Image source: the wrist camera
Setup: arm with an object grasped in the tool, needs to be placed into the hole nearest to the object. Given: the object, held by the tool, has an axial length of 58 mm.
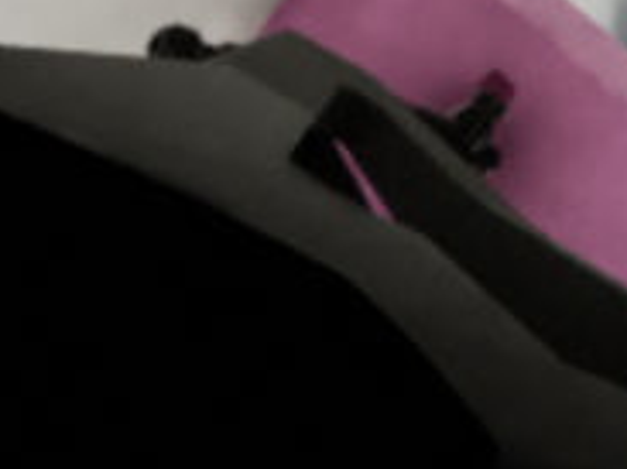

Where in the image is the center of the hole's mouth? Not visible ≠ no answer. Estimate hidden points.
[468, 127]
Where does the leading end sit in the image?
[489, 159]
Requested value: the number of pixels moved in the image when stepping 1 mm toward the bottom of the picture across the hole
6.0
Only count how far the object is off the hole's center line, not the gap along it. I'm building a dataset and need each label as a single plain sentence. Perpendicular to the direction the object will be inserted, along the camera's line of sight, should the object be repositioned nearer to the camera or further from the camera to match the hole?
It should be repositioned further from the camera.
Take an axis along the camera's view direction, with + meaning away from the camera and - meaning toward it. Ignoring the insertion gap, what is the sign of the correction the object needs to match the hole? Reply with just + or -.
+
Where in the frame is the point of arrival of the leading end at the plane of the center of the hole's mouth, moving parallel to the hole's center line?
[495, 158]
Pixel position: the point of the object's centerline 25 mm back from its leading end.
[378, 121]
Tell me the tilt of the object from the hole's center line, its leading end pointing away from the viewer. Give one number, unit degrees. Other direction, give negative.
-11
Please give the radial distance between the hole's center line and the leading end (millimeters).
7.0
